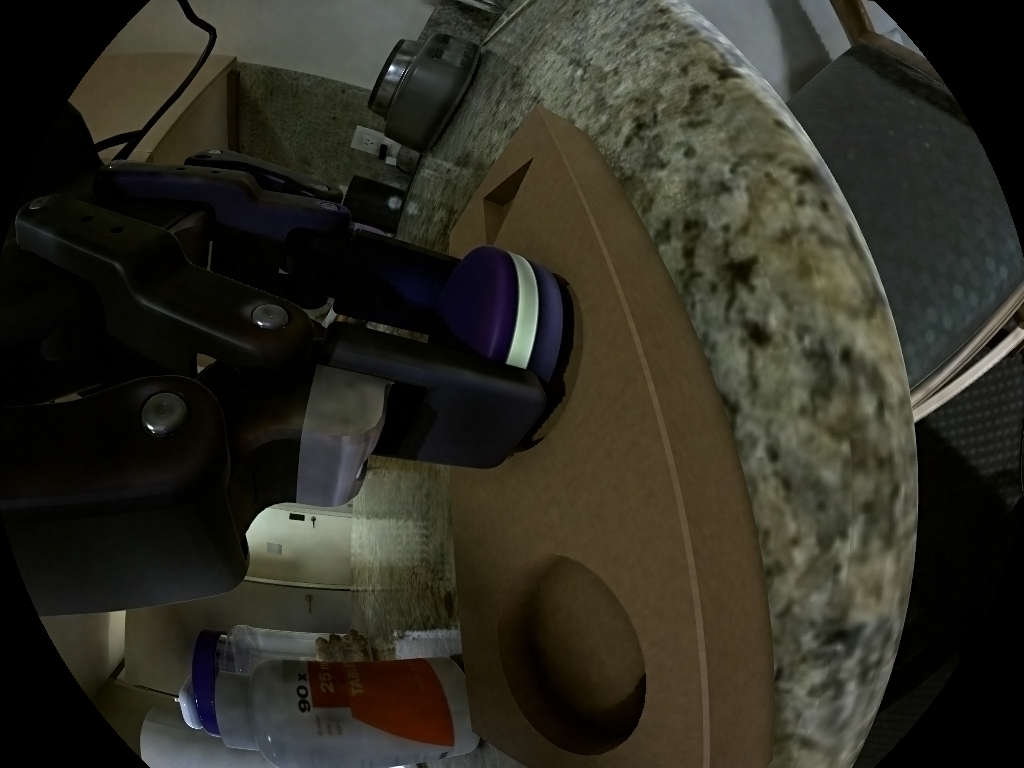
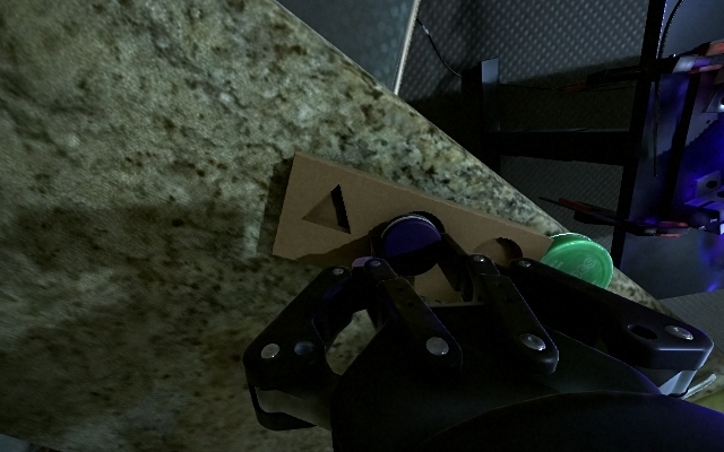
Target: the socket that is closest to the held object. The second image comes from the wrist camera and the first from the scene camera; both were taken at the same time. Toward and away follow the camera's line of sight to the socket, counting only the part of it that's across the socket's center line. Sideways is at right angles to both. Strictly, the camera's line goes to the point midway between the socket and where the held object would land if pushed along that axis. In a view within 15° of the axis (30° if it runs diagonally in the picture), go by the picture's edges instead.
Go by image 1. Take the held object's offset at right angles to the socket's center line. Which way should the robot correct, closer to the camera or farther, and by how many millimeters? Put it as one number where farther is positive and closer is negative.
-5.4 mm
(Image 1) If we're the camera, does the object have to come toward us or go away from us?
toward us
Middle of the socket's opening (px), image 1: (520, 359)
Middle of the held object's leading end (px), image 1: (509, 345)
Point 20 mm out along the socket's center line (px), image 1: (435, 338)
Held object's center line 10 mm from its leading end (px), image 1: (471, 335)
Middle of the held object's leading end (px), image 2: (407, 241)
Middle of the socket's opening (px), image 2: (416, 239)
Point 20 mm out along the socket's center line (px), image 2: (423, 252)
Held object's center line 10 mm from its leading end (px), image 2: (410, 247)
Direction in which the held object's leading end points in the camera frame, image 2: [-0.02, -0.34, 0.94]
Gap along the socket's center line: 0.6 mm
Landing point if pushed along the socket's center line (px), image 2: (407, 240)
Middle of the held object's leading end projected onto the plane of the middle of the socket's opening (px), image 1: (511, 346)
